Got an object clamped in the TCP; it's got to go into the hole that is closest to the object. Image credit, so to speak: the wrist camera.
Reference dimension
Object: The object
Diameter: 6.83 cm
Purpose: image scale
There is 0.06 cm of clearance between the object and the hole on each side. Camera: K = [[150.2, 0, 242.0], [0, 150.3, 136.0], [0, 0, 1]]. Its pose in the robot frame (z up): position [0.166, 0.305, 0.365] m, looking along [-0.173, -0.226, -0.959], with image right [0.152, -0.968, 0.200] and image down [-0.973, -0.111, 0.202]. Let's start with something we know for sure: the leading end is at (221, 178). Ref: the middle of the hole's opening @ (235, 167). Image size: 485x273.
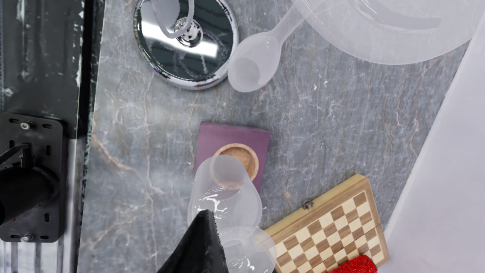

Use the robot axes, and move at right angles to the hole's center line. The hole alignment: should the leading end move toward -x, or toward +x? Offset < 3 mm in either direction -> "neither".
neither

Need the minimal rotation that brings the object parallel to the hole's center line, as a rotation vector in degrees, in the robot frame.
[-1, 1, 0]

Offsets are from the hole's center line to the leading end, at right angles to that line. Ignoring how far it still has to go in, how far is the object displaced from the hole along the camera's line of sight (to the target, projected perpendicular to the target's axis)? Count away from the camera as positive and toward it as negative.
-8.5 mm

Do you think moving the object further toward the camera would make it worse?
Yes

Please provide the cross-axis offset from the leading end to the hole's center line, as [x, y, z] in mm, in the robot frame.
[0.6, -24.8, 0.0]

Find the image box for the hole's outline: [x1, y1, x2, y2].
[213, 146, 255, 186]

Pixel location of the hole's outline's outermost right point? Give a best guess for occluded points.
(255, 161)

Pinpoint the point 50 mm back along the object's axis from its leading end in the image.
(224, 202)

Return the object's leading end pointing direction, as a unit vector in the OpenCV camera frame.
[-0.21, -0.22, 0.95]

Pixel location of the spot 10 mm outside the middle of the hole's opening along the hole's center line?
(236, 169)

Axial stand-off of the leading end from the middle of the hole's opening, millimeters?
Hard to tell from this far: roughly 27 to 53 mm. A closer look would settle it.

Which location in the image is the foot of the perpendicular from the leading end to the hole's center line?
(239, 179)

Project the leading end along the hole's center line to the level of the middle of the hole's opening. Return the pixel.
(219, 166)

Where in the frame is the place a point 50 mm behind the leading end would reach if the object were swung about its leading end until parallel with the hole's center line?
(224, 201)
